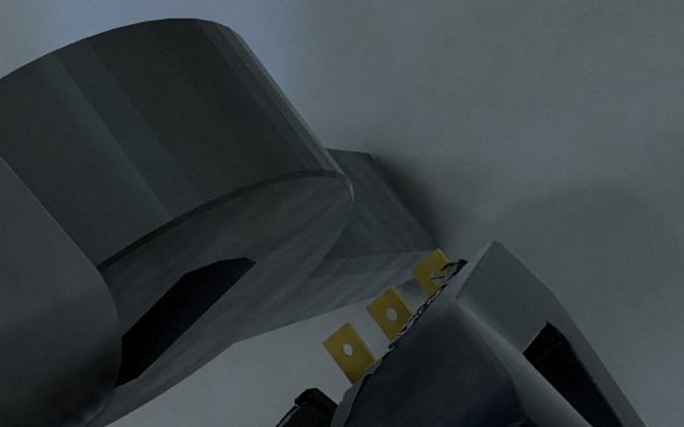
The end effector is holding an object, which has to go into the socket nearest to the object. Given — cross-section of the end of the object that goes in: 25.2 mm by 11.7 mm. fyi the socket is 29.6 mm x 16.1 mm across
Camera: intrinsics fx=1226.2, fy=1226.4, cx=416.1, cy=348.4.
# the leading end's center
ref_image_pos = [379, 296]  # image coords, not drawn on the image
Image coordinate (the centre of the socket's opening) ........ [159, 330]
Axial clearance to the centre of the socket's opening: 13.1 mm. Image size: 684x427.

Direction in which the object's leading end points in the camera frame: [-0.59, -0.80, 0.06]
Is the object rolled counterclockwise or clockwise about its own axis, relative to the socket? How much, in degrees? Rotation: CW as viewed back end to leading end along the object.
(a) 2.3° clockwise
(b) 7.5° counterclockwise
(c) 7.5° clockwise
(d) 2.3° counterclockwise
a
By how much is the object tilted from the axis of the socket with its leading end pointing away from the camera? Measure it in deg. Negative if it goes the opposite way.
-4.6
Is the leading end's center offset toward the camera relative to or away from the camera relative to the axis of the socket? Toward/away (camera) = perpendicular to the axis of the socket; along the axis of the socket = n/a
Away
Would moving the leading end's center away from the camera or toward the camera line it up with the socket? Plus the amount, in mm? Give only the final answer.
Toward, 1.0 mm
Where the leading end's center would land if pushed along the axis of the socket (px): [320, 218]
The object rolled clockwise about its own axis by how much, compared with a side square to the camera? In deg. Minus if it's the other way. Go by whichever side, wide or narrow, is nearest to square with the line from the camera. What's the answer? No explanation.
-22.5
